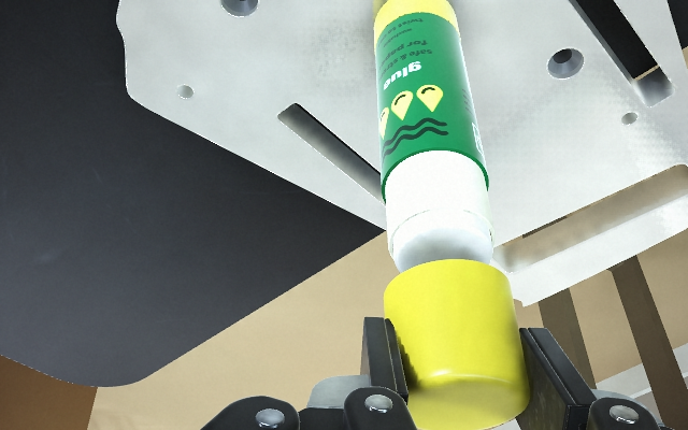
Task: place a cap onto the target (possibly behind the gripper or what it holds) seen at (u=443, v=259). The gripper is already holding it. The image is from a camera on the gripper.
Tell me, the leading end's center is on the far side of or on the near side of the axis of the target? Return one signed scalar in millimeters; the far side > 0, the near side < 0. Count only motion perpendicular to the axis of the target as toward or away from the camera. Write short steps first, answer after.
Leading end at (446, 294), target at (443, 259)
Gap along the axis ≈ 6.9 mm
Pushed straight on, it lands at (444, 273)
Its miss has a component of 13.9 px to the far side
Scale that way ≈ 2.54 px/mm
Offset = 13.9 / 2.54 = 5.5 mm
Answer: +5.5

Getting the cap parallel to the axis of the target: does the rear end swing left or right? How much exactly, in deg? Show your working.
Leading end at (446, 294)
20 mm back along its center line: (455, 369)
If it were straight, that would be at (454, 365)
The difference has a component of 0.4 px right
At about 4.43 px/mm, that's 0.4 / 4.43 = 0.1 mm
Its rear end leans asin(0.1 / 20) = 0° that way
Answer: 0 deg

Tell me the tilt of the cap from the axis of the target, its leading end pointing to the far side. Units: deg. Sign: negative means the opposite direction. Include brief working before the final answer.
If it were straight, the cap would be seen about 53° from end-on
It's seen about 58° from end-on
Its rear end leans 58 - 53 = 5° to the far side, so its leading end points to the near side
Answer: -5
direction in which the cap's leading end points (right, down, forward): [-0.01, -0.78, 0.63]
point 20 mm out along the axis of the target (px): (451, 326)
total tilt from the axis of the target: 5 deg
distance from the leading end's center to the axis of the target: 5.5 mm
